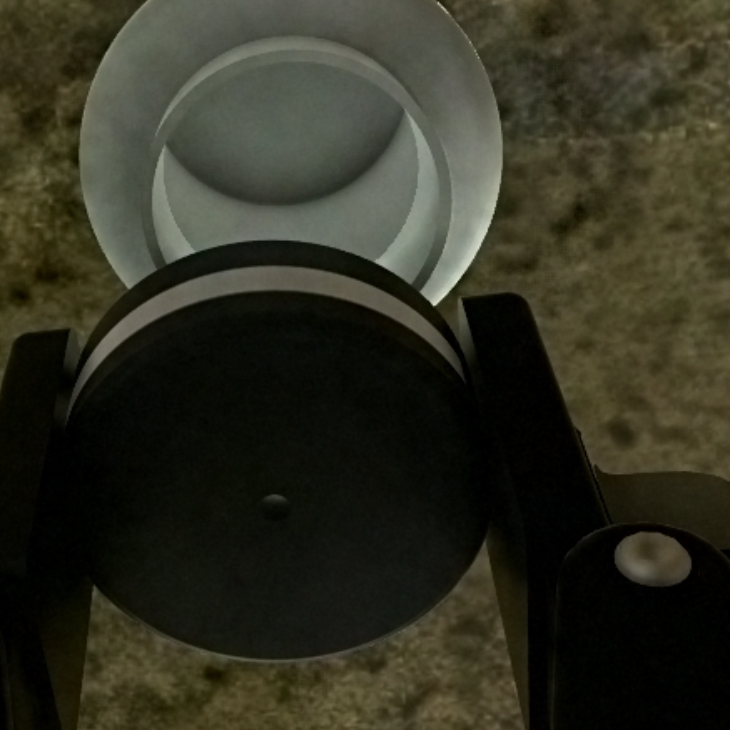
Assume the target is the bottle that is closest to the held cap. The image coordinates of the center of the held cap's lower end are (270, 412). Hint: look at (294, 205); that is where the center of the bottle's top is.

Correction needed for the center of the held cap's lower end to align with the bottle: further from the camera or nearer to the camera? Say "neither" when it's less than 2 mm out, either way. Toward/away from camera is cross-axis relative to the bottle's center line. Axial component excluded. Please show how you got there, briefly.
Leading end at (270, 412), bottle at (294, 205)
Gap along the axis ≈ 7.2 mm
Pushed straight on, it lands at (269, 386)
Its miss has a component of 179.0 px further from the camera
Scale that way ≈ 9.27 px/mm
Offset = 179.0 / 9.27 = 19.3 mm
Answer: Nearer
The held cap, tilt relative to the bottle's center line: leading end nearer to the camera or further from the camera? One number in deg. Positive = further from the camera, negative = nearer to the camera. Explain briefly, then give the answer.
If it were straight, the held cap would be seen about 22° from end-on
It's seen about 36° from end-on
Its tail end leans 36 - 22 = 14° further from the camera, so its leading end points nearer to the camera
Answer: -14
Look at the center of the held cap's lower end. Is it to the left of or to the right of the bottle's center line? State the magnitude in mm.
Left, 4.0 mm
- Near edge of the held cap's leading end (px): (255, 237)
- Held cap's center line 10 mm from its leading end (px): (273, 476)
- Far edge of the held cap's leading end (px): (283, 566)
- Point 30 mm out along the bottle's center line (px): (306, 290)
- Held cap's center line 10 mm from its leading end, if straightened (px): (272, 453)
